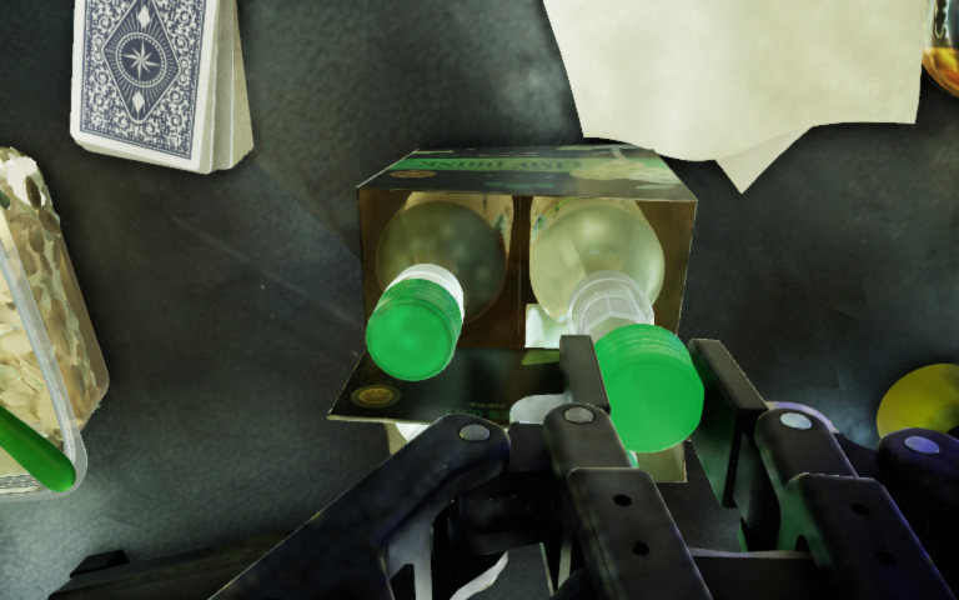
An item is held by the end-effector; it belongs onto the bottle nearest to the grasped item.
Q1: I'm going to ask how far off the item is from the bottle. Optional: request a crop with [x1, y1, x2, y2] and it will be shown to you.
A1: [510, 210, 730, 430]
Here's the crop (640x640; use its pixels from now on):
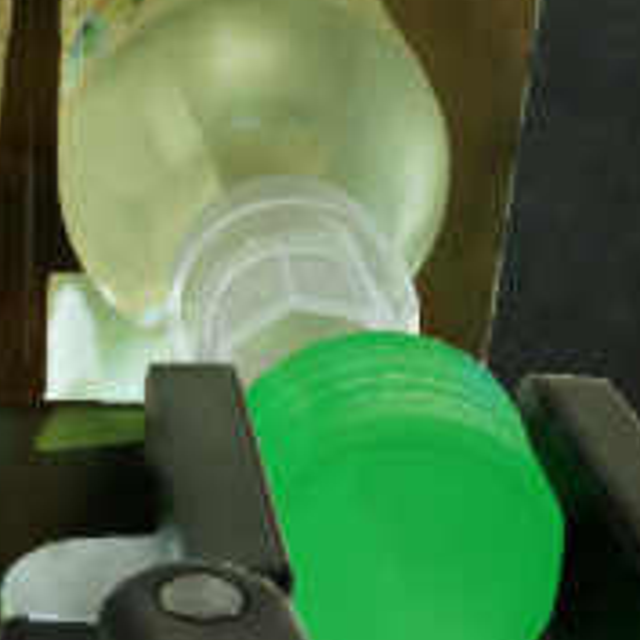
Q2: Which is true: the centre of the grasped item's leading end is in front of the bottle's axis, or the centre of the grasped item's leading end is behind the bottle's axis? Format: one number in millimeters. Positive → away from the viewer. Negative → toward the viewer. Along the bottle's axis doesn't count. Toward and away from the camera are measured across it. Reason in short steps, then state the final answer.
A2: Leading end at (365, 462), bottle at (310, 394)
Gap along the axis ≈ 21.6 mm
Pushed straight on, it lands at (334, 360)
Its miss has a component of 26.8 px toward the viewer
Scale that way ≈ 9.88 px/mm
Offset = 26.8 / 9.88 = 2.7 mm
So: -2.7
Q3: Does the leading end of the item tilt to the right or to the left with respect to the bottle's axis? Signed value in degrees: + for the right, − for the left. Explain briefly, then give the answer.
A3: Leading end at (365, 462)
10 mm back along its center line: (385, 521)
If it were straight, that would be at (383, 518)
The difference has a component of 1.6 px to the right
At about 12.97 px/mm, that's 1.6 / 12.97 = 0.1 mm
Its back end leans asin(0.1 / 10) = 1° that way, so its leading end points to the left
So: -1
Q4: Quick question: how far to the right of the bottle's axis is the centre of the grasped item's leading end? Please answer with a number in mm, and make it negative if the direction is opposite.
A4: 3.0
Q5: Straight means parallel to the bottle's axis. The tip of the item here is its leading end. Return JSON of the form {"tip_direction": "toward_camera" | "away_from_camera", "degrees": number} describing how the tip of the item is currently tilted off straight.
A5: {"tip_direction": "toward_camera", "degrees": 2}
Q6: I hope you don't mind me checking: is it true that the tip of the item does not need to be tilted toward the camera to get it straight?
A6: Yes
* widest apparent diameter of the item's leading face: 307 px
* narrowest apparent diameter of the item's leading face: 268 px
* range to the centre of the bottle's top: 19.6 cm
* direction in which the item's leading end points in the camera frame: [0.05, -0.37, 0.93]
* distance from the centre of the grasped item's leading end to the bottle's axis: 4.0 mm
